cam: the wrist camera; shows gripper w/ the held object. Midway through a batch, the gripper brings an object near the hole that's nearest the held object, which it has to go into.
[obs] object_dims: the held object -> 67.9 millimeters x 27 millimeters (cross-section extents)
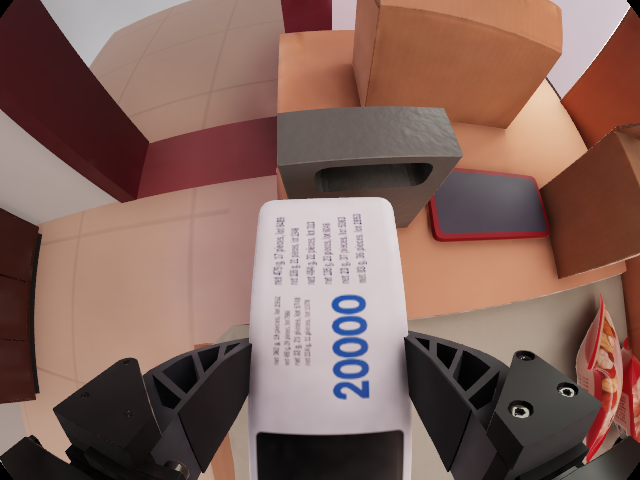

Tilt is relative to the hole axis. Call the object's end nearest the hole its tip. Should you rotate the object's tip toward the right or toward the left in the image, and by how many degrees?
Toward the left, 3°

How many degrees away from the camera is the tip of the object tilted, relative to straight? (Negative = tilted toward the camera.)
9°

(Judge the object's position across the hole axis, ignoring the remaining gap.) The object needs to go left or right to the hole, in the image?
Right

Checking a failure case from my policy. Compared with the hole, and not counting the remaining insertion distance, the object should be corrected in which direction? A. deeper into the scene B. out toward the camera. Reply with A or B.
A

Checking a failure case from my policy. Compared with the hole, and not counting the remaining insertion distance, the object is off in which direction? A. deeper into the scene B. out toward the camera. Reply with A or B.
B

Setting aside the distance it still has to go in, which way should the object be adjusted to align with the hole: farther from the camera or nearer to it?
Farther
